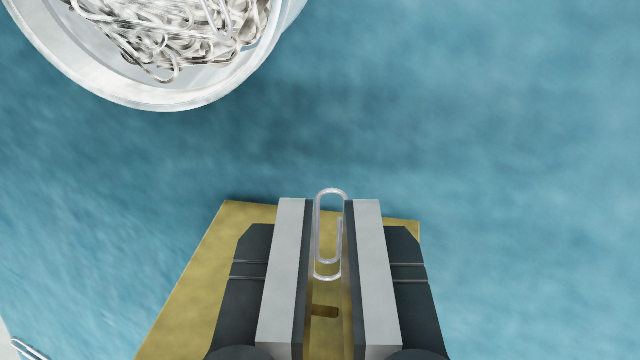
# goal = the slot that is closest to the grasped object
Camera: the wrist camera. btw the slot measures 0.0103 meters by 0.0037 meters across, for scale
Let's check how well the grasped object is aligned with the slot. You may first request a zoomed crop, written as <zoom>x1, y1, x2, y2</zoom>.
<zoom>170, 130, 400, 360</zoom>
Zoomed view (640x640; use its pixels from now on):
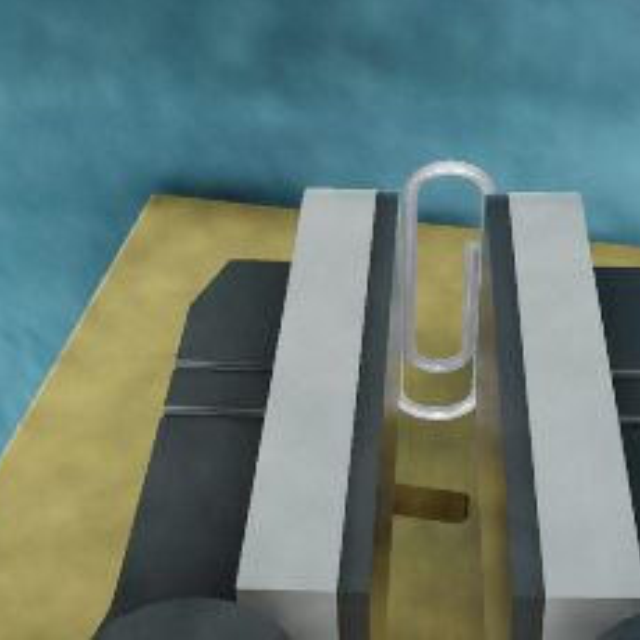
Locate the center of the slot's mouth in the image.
[412, 501]
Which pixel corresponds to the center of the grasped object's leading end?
[436, 417]
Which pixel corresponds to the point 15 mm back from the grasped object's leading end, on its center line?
[439, 296]
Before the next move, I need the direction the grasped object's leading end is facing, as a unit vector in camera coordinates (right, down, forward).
[-0.01, 0.74, 0.67]
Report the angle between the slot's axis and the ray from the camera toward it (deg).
43
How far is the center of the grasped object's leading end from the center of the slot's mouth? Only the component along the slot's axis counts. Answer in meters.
0.0117 m
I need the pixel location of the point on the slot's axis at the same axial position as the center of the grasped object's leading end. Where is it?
[414, 403]
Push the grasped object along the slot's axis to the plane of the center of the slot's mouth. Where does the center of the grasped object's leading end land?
[433, 515]
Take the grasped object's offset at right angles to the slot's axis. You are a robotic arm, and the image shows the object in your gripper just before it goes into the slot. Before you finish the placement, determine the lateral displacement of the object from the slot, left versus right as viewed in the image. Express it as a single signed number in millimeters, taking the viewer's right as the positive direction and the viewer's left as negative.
+1.9 mm
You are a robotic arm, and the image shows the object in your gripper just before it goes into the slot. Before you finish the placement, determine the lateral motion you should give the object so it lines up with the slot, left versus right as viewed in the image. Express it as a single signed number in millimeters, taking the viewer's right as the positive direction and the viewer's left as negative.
-1.9 mm
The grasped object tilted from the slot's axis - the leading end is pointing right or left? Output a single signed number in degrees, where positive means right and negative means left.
0
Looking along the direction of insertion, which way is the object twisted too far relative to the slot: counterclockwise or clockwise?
counterclockwise
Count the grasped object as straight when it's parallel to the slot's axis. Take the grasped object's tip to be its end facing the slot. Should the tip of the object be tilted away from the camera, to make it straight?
No
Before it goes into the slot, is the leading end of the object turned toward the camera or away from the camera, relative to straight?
away
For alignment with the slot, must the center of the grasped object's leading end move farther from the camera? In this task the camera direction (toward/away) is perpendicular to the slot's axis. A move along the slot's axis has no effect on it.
yes
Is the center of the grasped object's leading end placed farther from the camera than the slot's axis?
no
